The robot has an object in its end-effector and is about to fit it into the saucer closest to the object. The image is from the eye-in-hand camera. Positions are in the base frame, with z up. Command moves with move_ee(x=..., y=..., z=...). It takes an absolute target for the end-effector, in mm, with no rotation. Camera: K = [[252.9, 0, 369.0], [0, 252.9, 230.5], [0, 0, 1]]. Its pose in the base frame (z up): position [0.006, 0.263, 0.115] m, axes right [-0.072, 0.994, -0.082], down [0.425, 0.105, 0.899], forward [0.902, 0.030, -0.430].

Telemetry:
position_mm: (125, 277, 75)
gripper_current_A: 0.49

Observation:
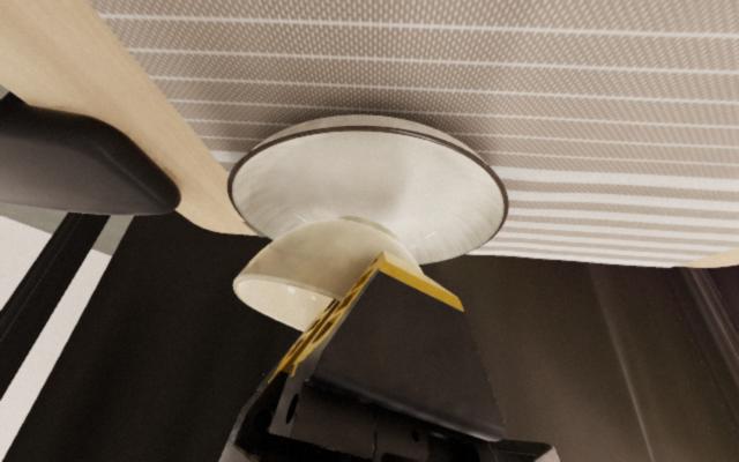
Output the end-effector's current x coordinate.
125 mm
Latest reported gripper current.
0.49 A
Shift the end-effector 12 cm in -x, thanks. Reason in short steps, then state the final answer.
Now at (125, 277, 75)
Move by (-120, 0, 0)
x: 125 - 120 = 5
y: 277 + 0 = 277
z: 75 + 0 = 75
=> move_ee(x=5, y=277, z=75)
